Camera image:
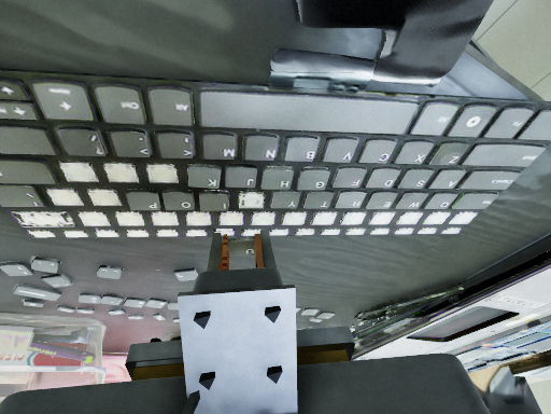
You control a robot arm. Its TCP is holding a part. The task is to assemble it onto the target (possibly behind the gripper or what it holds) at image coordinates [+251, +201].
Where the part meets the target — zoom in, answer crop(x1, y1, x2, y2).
crop(160, 160, 270, 270)
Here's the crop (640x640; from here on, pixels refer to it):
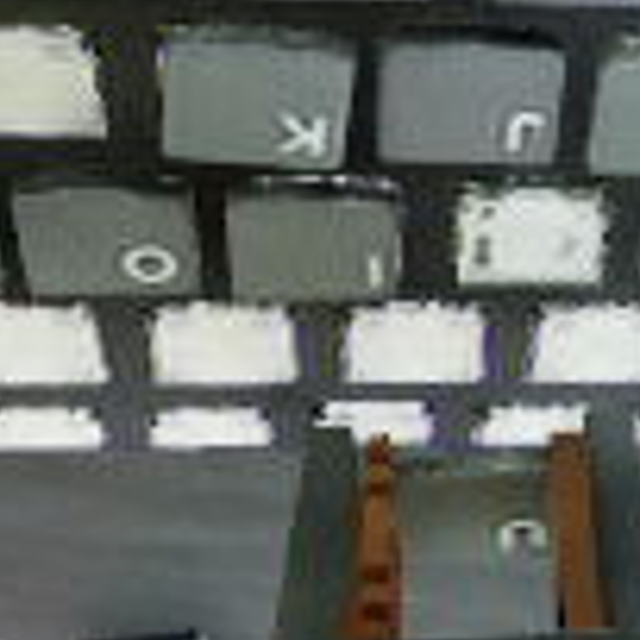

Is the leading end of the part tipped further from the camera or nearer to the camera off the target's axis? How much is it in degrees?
0 degrees

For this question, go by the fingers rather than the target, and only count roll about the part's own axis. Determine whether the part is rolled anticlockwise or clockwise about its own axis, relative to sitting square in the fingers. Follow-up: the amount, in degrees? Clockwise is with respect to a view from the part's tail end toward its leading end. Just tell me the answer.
clockwise, 1 degree

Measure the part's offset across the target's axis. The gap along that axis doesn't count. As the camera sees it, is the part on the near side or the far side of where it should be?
the far side

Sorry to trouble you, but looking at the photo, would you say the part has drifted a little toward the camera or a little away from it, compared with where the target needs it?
away

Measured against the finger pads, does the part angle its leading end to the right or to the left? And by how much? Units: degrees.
Can't tell exactly from this view: probably between 47 degrees left and 14 degrees right. I'd look again from closer, or from another side.

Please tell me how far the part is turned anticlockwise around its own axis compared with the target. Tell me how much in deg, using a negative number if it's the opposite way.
4
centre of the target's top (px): (534, 243)
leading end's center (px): (473, 499)
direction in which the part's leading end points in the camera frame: [-0.09, -0.80, 0.60]

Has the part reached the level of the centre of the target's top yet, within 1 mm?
no
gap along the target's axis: 25 mm
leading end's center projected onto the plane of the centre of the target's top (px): (465, 276)
